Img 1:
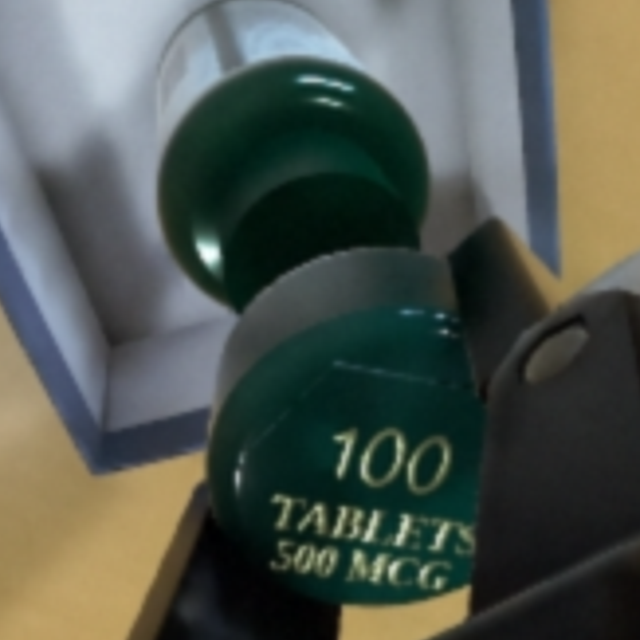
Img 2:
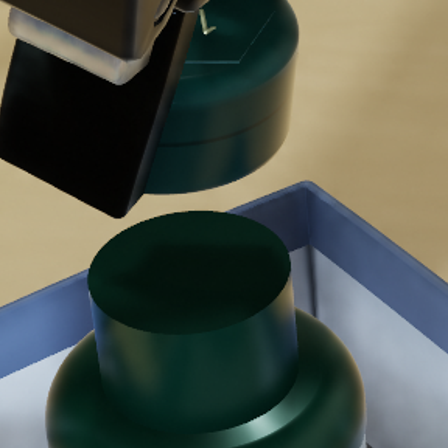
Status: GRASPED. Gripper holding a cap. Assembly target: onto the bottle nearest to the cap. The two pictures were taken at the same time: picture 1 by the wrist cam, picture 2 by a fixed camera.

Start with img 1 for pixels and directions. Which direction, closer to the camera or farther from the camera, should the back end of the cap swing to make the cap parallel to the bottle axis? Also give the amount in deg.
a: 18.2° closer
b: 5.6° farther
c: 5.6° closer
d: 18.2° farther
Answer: b
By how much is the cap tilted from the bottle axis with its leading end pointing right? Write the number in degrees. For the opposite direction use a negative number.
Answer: +5.3
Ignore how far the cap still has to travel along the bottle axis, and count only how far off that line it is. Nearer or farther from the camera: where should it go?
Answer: nearer
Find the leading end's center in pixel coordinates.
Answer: (372, 387)
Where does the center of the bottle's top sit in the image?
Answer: (324, 266)
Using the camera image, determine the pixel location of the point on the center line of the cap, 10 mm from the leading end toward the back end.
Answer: (382, 435)
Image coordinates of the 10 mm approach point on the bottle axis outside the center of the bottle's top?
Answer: (337, 299)
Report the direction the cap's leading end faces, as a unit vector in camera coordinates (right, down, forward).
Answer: [-0.08, -0.41, 0.91]
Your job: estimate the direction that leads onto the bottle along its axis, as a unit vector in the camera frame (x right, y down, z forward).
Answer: [-0.20, -0.46, 0.87]
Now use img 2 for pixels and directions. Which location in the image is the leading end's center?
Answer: (155, 117)
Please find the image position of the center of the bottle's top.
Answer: (188, 270)
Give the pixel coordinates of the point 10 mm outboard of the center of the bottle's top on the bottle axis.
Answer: (182, 217)
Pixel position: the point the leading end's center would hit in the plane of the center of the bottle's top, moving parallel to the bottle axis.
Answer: (172, 259)
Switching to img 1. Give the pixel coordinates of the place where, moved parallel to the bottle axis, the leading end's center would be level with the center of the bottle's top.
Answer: (332, 288)
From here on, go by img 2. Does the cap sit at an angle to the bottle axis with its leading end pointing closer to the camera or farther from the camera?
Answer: Farther
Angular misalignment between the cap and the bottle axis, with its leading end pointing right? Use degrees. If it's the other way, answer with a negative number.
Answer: -7.5
